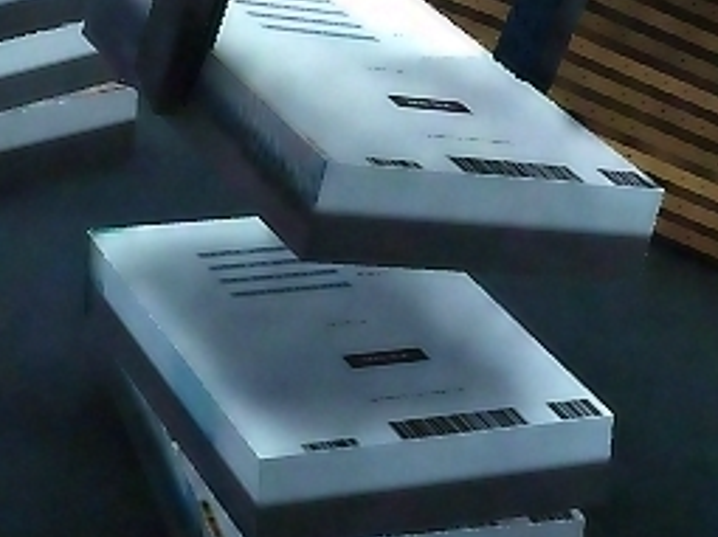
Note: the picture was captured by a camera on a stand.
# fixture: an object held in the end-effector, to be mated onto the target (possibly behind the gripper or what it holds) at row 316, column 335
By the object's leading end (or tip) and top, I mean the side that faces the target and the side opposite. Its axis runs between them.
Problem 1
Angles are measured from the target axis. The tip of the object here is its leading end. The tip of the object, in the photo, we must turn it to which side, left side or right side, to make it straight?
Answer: right
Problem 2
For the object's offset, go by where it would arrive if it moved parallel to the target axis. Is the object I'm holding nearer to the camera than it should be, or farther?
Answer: It's nearer than it should be.
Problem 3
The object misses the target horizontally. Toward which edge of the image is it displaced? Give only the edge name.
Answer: right
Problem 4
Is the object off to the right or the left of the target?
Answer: It's off to the right.
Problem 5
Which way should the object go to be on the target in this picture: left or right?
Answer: left
